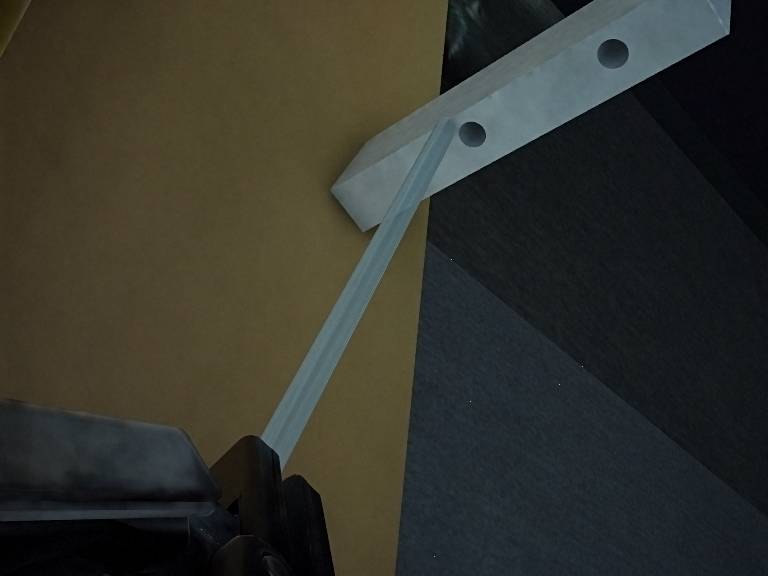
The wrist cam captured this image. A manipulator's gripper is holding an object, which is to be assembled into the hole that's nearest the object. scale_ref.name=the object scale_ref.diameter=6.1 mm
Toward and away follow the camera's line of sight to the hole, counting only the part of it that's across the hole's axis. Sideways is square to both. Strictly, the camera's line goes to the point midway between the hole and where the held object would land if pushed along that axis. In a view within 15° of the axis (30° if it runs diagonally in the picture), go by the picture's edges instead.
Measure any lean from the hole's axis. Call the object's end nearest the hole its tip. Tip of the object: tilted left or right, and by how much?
Left by 2°

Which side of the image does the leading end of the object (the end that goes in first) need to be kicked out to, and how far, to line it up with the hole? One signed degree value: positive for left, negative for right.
-2°
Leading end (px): [446, 126]
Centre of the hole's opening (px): [472, 134]
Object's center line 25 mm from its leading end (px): [425, 166]
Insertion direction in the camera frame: [0.32, -0.56, 0.77]
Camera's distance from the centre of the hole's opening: 26.4 cm
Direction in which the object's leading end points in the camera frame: [0.29, -0.57, 0.77]
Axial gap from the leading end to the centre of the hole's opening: 0.2 mm
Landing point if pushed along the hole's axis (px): [447, 126]
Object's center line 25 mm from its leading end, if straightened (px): [422, 165]
